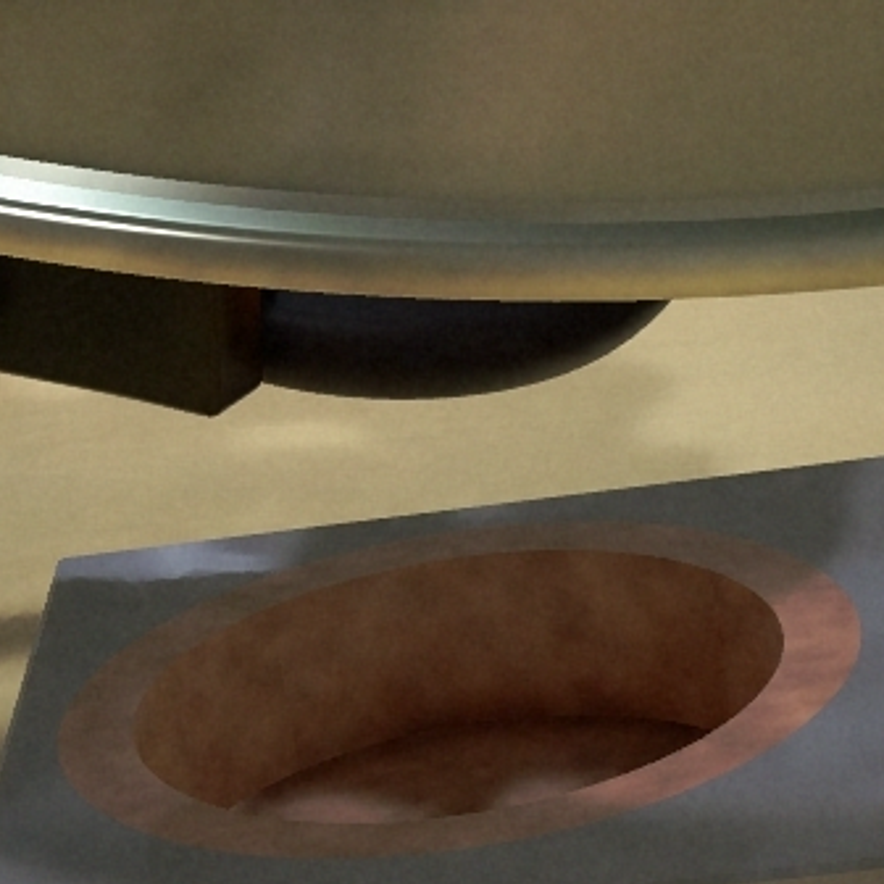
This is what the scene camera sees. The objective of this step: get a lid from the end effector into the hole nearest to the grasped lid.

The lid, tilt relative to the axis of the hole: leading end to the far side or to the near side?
far side

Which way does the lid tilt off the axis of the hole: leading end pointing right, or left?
left

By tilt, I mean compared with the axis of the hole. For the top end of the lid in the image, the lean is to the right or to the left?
right

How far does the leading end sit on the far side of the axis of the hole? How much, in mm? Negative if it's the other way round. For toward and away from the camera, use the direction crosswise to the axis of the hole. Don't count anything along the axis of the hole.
2.1

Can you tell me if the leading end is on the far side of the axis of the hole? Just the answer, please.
yes
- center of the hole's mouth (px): (456, 679)
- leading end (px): (376, 284)
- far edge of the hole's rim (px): (436, 560)
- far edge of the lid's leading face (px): (364, 165)
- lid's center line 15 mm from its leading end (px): (385, 124)
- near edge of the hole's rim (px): (478, 812)
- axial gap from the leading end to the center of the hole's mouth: 36.6 mm
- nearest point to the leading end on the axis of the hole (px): (392, 289)
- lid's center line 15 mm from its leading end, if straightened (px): (348, 118)
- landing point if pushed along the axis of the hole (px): (439, 672)
